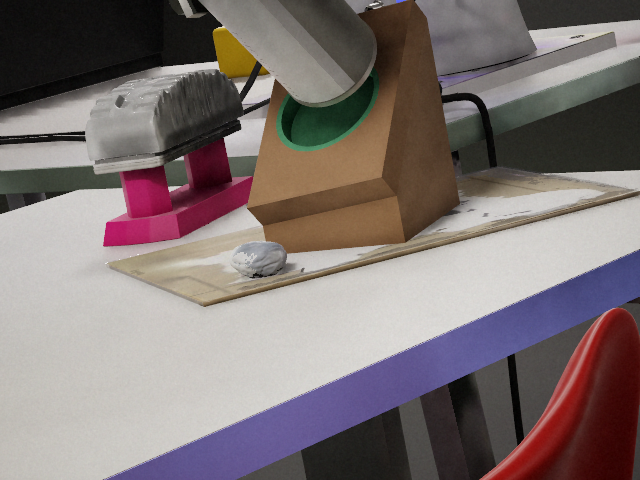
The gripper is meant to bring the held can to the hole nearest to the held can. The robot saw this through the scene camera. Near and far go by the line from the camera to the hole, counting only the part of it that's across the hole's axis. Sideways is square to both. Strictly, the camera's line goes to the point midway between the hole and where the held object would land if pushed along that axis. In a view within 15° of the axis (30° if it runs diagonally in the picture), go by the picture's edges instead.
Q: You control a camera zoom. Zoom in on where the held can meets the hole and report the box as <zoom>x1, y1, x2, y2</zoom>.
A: <zoom>250, 0, 470, 220</zoom>
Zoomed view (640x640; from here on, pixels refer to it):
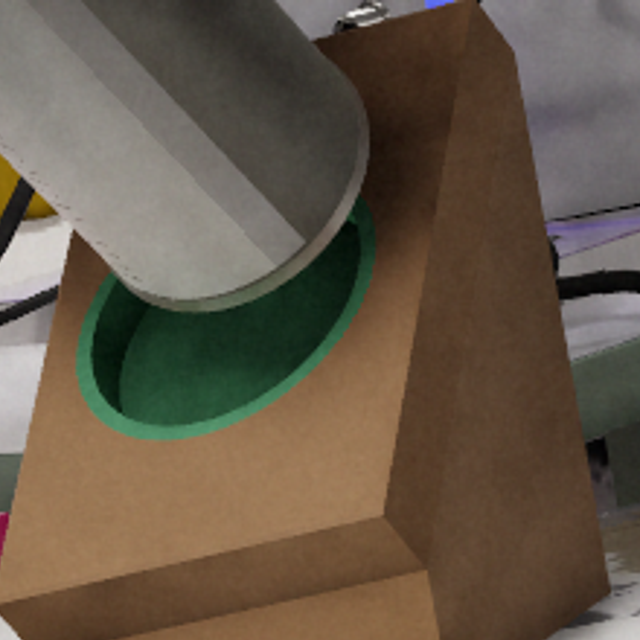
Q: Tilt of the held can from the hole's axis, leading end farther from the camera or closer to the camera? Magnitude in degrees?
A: 10° farther
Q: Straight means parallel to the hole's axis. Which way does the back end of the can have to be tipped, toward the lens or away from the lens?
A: Away from the lens
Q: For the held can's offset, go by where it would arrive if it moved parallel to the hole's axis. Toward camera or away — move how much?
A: 10 mm toward the camera.
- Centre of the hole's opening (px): [224, 301]
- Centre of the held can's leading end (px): [233, 178]
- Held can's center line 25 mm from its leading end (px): [179, 120]
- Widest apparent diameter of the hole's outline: 309 px
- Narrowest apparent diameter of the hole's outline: 192 px
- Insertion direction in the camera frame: [0.50, 0.57, 0.66]
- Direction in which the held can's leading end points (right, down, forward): [0.47, 0.43, 0.77]
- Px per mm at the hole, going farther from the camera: 2.9
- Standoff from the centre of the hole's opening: 17 mm
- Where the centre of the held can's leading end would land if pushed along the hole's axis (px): [270, 225]
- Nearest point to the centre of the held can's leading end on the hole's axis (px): [186, 254]
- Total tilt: 10°
